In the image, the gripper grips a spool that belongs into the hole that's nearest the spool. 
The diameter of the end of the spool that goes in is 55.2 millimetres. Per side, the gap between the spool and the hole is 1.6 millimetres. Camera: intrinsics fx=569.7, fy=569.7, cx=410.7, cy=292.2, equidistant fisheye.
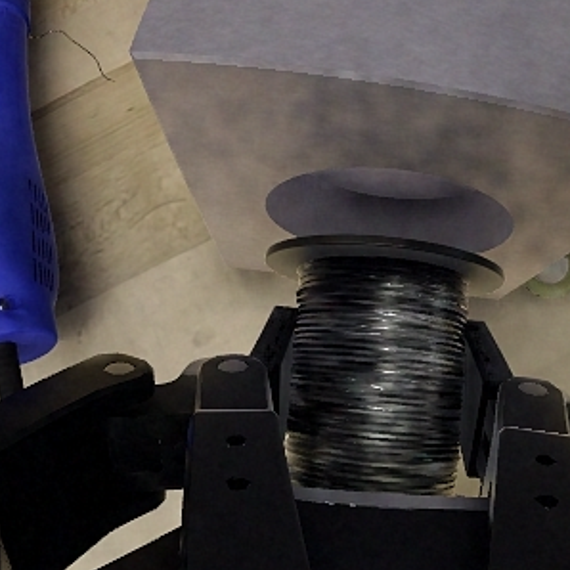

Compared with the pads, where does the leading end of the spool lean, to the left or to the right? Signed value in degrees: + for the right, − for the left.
1

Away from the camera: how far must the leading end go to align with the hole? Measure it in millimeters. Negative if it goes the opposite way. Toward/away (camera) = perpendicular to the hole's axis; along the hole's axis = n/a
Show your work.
Leading end at (384, 268), hole at (388, 222)
Gap along the axis ≈ 11.1 mm
Pushed straight in, it lands at (389, 223)
Its miss has a component of 0.6 px further from the camera
Scale that way ≈ 1.49 px/mm
Offset = 0.6 / 1.49 = 0.4 mm
Answer: -0.4

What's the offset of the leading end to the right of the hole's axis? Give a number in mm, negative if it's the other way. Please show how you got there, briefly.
Leading end at (384, 268), hole at (388, 222)
Gap along the axis ≈ 11.1 mm
Pushed straight in, it lands at (389, 223)
Its miss has a component of 0.6 px to the right
Scale that way ≈ 4.24 px/mm
Offset = 0.6 / 4.24 = 0.1 mm
Answer: 0.1

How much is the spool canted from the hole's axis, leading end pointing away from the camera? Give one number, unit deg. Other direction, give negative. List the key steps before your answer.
If it were straight, the spool would be seen about 74° from end-on
It's seen about 77° from end-on
Its rear end leans 77 - 74 = 3° further from the camera, so its leading end points nearer to the camera
Answer: -3
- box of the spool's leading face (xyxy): [266, 233, 505, 292]
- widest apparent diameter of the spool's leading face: 240 px
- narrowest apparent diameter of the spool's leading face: 54 px
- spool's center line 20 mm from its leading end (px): (377, 354)
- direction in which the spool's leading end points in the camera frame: [0.08, -0.98, 0.18]
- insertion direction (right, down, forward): [0.08, -0.97, 0.24]
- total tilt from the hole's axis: 3°
